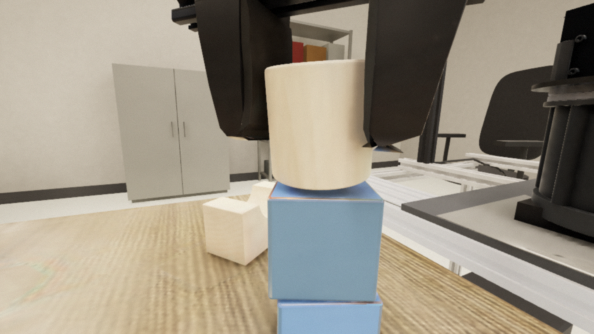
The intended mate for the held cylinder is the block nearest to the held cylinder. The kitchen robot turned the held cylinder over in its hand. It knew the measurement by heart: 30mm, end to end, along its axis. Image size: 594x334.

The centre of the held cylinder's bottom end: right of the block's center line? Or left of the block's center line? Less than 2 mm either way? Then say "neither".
neither
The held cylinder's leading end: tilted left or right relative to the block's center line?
Right
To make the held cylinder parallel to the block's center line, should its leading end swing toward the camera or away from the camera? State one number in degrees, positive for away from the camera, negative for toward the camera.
-8
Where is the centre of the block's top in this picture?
(322, 183)
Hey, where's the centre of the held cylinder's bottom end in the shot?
(320, 171)
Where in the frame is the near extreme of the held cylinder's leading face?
(320, 190)
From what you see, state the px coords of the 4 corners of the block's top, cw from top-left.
(278, 172), (360, 174), (387, 200), (266, 197)
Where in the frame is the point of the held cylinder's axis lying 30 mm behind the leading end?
(319, 64)
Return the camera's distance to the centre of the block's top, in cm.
7.8 cm
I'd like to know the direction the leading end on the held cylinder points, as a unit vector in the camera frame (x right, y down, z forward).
[0.04, 0.95, 0.32]
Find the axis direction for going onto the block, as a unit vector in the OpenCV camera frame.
[-0.02, 0.98, 0.20]
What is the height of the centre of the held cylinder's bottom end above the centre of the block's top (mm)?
4 mm
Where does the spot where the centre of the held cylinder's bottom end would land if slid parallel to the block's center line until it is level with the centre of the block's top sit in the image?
(320, 183)
